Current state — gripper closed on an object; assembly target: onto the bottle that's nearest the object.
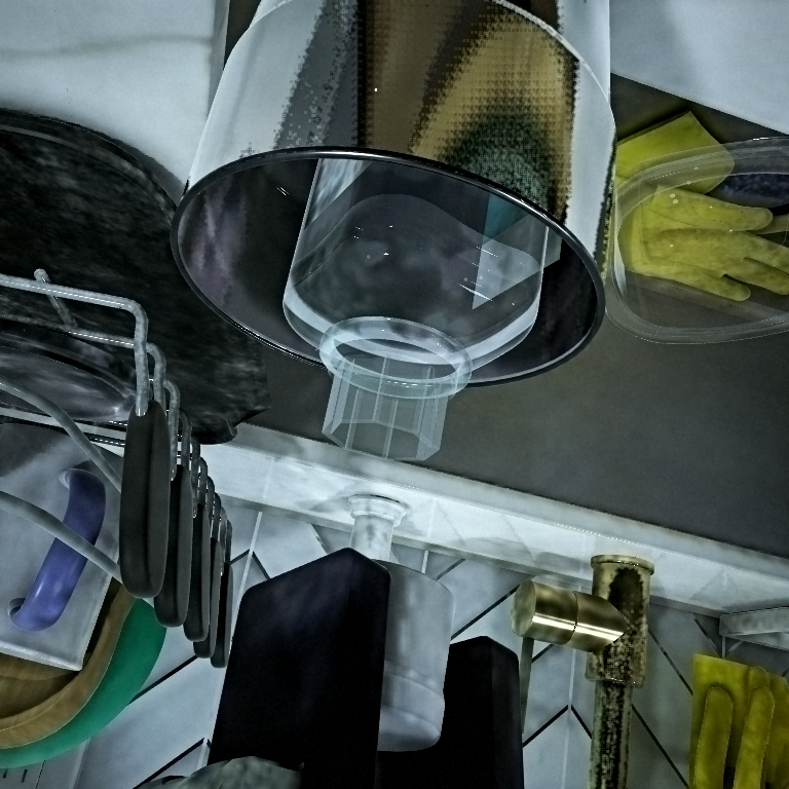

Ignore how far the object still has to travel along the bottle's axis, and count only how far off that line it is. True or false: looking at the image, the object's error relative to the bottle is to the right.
True

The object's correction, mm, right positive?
-3 mm

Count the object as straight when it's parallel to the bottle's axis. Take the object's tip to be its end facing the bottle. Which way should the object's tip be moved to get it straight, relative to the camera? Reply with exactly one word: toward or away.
toward

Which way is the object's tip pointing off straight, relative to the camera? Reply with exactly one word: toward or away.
away
